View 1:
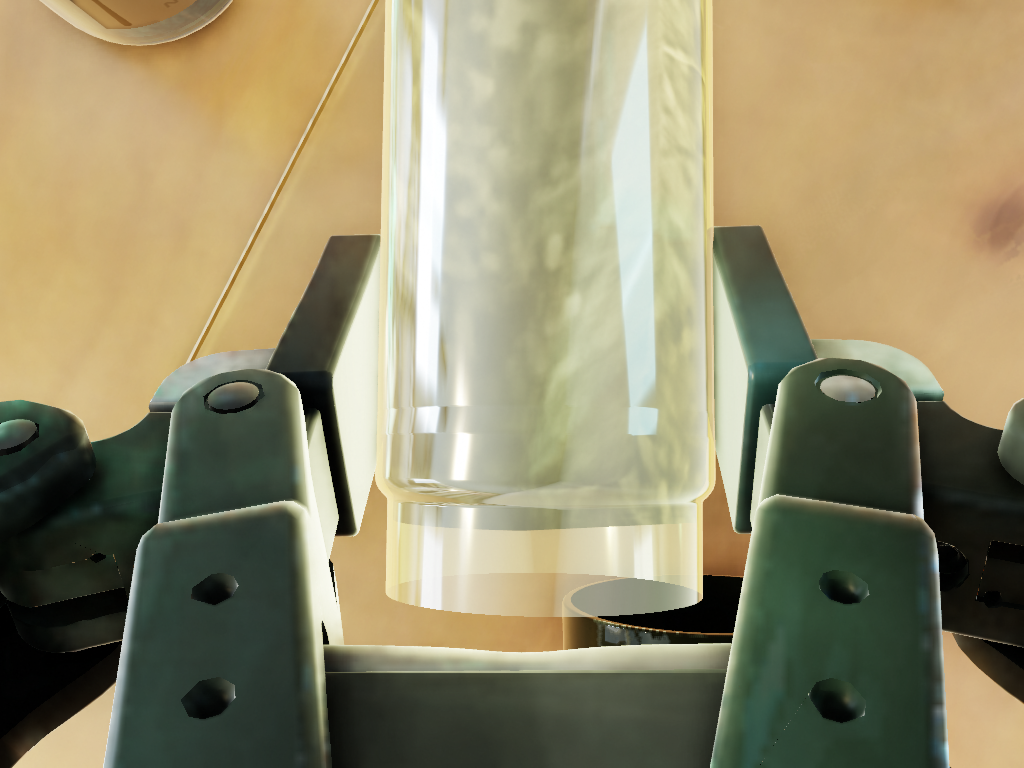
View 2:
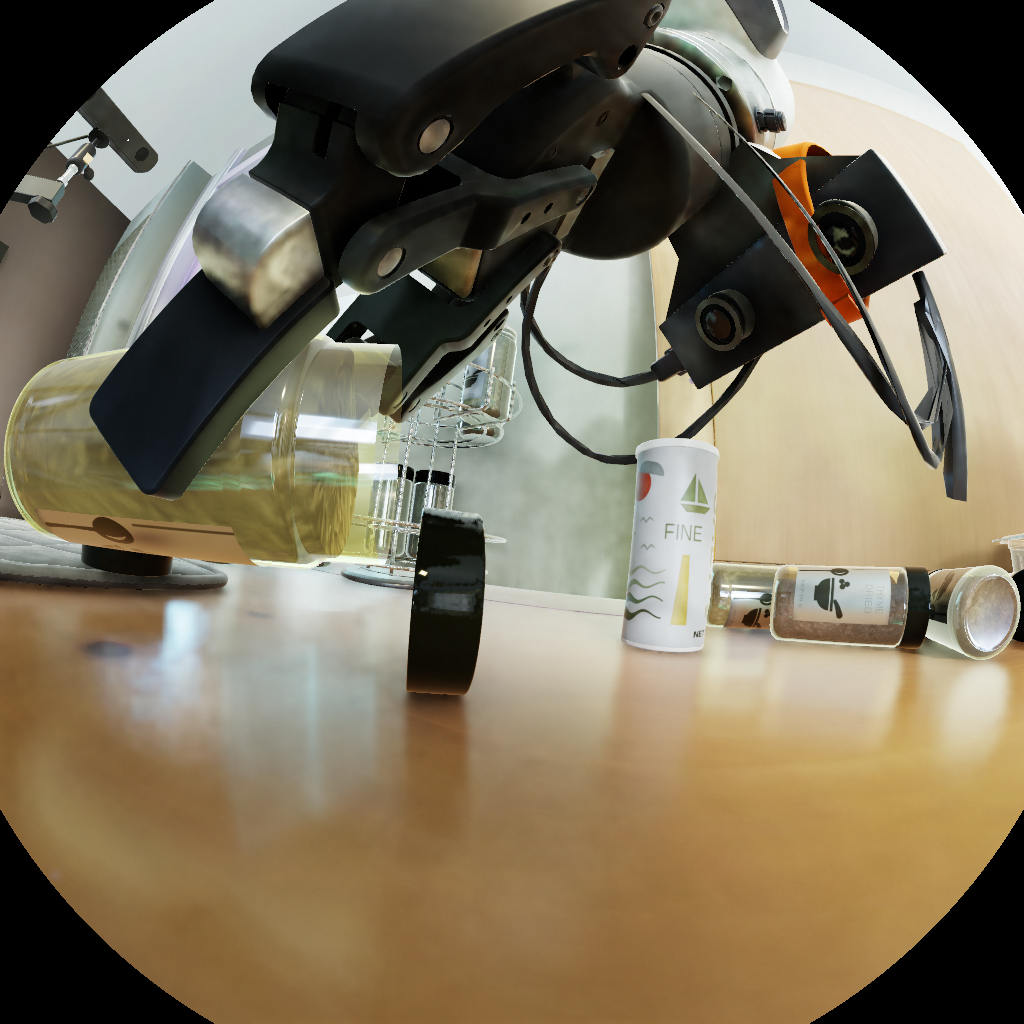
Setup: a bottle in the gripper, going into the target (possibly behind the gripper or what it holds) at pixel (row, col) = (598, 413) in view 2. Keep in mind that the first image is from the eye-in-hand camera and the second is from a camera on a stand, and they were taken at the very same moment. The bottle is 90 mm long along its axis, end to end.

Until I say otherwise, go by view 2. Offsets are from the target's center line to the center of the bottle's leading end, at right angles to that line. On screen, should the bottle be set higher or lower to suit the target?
lower
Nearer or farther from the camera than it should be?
nearer
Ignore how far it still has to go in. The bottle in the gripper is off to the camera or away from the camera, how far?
To the camera, 23.6 mm.
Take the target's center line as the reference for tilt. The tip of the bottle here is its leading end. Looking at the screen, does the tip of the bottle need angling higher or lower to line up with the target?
Lower
